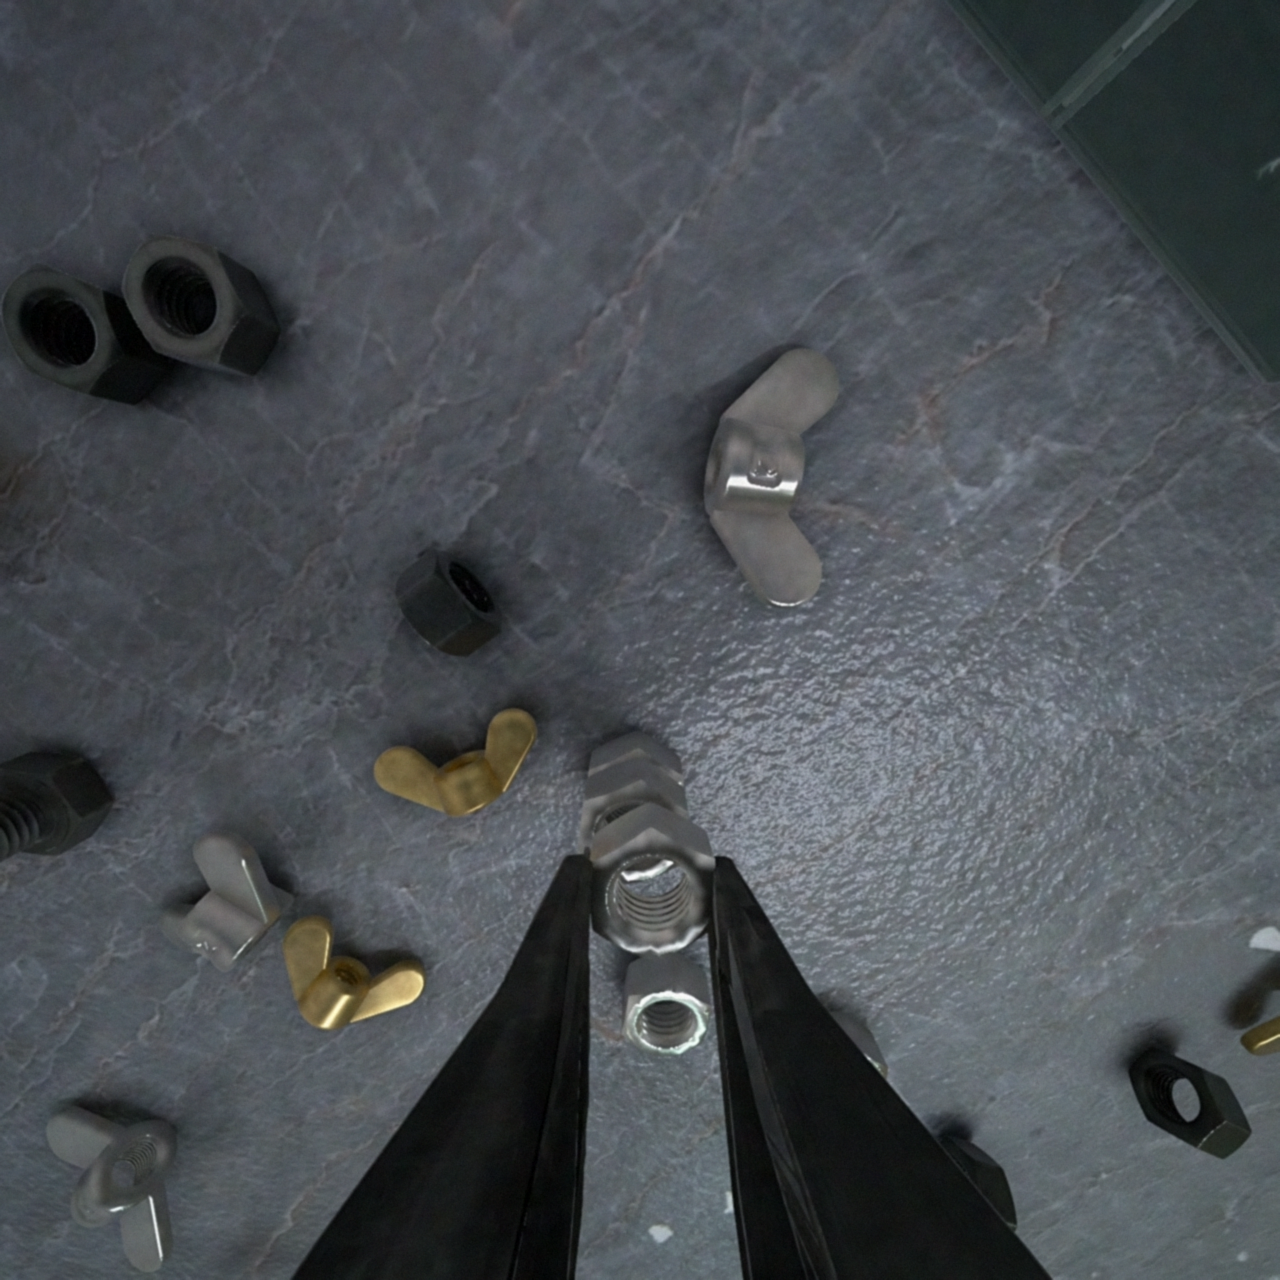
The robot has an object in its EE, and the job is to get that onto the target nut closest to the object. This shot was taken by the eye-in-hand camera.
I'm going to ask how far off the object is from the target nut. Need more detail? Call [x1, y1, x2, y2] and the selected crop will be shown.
[500, 700, 760, 960]
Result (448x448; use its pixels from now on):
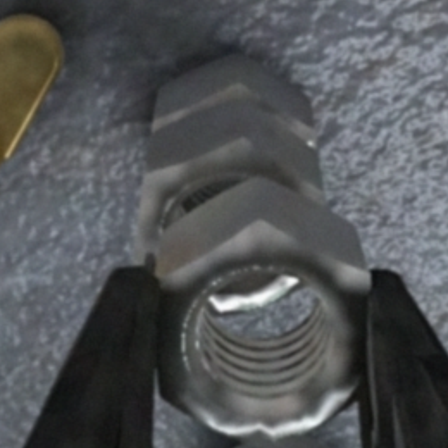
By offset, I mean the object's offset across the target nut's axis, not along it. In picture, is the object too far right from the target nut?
Yes
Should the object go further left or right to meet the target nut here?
left
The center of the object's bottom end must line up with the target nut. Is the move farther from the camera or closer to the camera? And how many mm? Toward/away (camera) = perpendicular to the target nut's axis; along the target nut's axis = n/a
1.8 mm closer
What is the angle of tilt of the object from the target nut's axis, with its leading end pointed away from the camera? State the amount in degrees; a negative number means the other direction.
+6.6
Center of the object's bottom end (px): (260, 276)
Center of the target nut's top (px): (227, 236)
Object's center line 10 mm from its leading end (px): (262, 326)
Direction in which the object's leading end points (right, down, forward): [-0.01, -0.12, 0.99]
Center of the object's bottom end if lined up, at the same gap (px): (227, 263)
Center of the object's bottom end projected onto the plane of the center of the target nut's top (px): (258, 248)
